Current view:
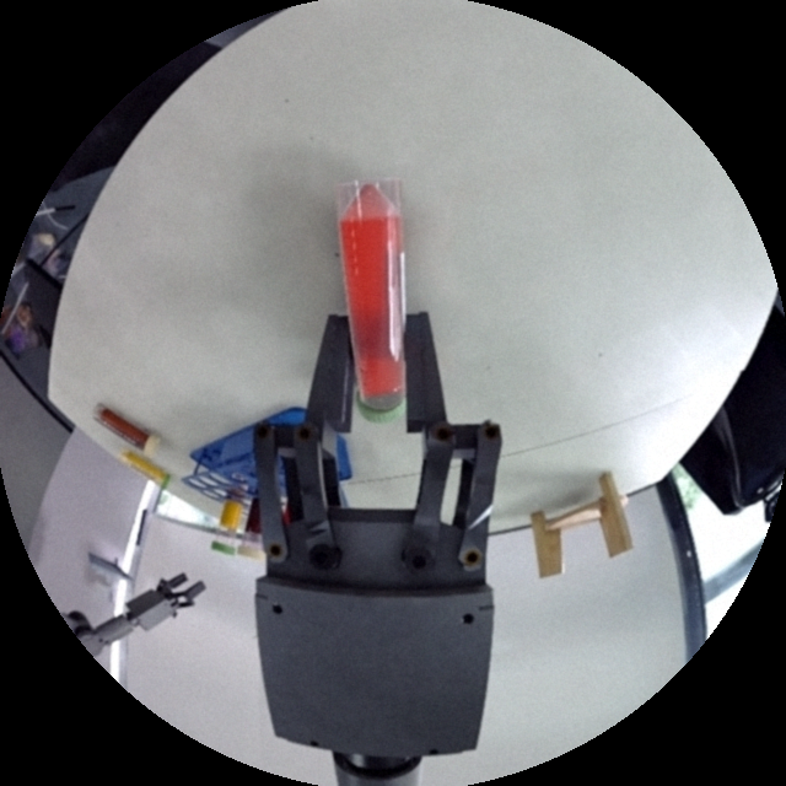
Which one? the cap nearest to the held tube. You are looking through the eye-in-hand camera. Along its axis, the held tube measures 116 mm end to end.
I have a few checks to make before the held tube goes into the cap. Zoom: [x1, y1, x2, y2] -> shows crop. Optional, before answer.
[260, 170, 570, 480]
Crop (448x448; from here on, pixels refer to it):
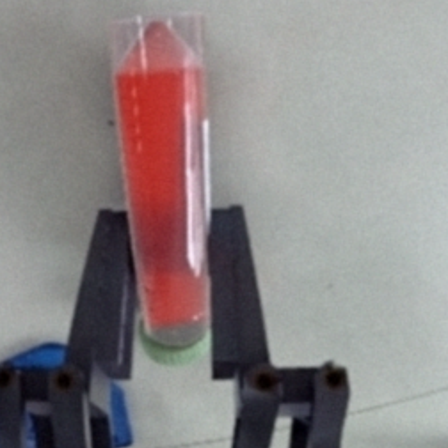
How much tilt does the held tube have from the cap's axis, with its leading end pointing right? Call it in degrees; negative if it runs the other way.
-5
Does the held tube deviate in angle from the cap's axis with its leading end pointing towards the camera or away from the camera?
Towards
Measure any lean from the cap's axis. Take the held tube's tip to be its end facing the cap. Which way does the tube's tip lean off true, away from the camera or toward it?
Toward
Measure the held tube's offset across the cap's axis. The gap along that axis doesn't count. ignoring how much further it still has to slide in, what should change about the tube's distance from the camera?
make it farther
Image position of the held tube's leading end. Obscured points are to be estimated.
(177, 323)
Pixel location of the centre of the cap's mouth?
(173, 324)
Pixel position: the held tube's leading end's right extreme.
(210, 318)
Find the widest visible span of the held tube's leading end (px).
66 px
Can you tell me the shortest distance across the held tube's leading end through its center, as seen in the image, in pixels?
44 px
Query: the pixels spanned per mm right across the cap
2.1
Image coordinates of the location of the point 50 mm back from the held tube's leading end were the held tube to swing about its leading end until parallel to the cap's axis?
(157, 220)
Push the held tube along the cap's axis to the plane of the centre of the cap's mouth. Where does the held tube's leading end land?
(182, 347)
